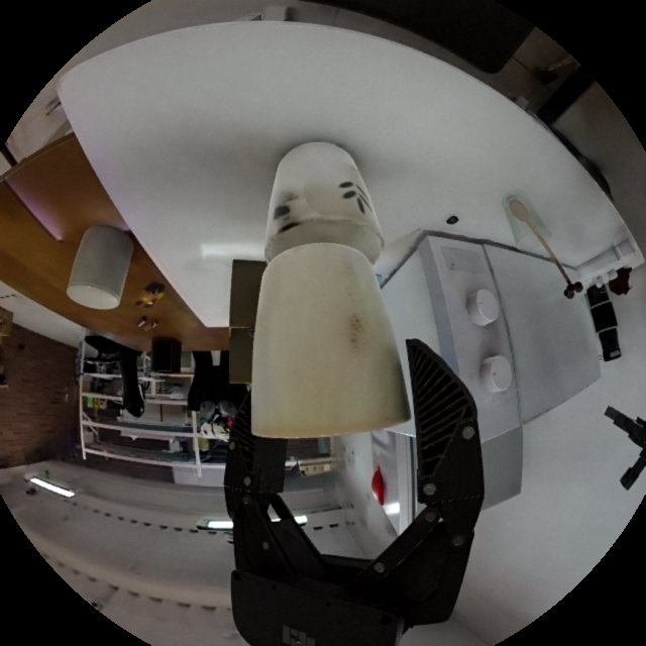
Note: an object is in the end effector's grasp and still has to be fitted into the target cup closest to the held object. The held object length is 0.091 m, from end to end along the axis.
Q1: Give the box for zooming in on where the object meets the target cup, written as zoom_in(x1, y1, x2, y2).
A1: zoom_in(120, 190, 500, 570)
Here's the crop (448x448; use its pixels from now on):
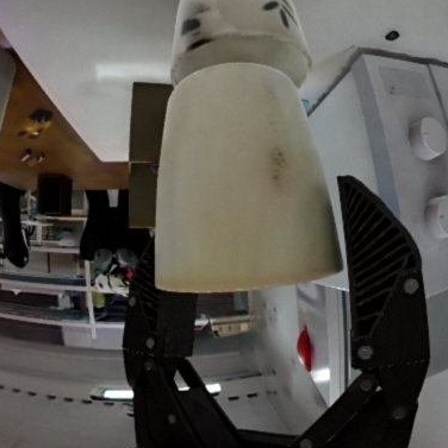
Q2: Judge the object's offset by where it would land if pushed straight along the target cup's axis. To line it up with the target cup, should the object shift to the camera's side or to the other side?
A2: the other side
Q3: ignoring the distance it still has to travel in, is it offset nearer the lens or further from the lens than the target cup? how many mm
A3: nearer the lens, 8.1 mm
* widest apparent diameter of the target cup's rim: 134 px
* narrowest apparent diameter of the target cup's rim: 70 px
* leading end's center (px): (233, 99)
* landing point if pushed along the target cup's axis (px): (231, 71)
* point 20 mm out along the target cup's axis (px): (245, 109)
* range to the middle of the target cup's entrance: 17.2 cm
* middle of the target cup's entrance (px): (242, 78)
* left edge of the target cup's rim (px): (176, 85)
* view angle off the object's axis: 59°
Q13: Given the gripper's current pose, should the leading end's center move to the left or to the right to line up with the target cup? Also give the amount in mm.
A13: 5.8 mm right
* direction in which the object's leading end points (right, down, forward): [-0.09, -0.93, 0.35]
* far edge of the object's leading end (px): (236, 126)
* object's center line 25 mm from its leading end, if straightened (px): (236, 144)
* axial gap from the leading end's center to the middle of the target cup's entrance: 17.2 mm
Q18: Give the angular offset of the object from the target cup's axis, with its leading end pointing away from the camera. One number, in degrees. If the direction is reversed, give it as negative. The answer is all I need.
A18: 4
